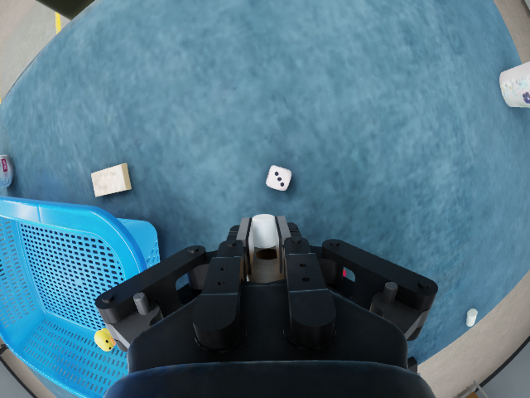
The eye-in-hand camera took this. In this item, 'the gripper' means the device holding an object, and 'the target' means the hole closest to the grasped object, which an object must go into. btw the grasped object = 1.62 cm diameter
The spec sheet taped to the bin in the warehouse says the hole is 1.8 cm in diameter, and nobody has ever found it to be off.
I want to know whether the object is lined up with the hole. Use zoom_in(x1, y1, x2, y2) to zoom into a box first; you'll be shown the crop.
zoom_in(210, 190, 310, 290)
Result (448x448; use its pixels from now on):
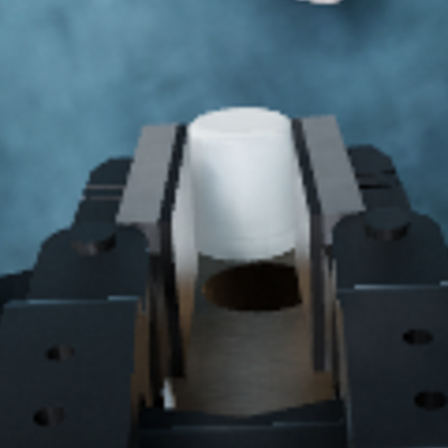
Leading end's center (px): (245, 239)
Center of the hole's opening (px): (261, 286)
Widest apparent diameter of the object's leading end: 109 px
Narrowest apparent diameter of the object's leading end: 42 px
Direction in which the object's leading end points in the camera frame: [0.04, 0.98, 0.21]
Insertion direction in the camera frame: [0.05, 0.98, 0.20]
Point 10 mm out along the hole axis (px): (258, 227)
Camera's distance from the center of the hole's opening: 16.3 cm
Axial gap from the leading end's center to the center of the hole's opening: 9 mm
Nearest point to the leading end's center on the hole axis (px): (258, 233)
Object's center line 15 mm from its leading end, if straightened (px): (240, 144)
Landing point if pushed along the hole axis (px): (248, 293)

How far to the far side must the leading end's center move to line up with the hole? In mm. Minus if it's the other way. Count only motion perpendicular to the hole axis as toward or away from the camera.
2

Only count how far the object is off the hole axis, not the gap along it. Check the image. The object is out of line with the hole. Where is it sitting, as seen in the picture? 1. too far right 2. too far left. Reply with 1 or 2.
2

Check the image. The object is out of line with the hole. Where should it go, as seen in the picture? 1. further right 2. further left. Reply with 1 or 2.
1
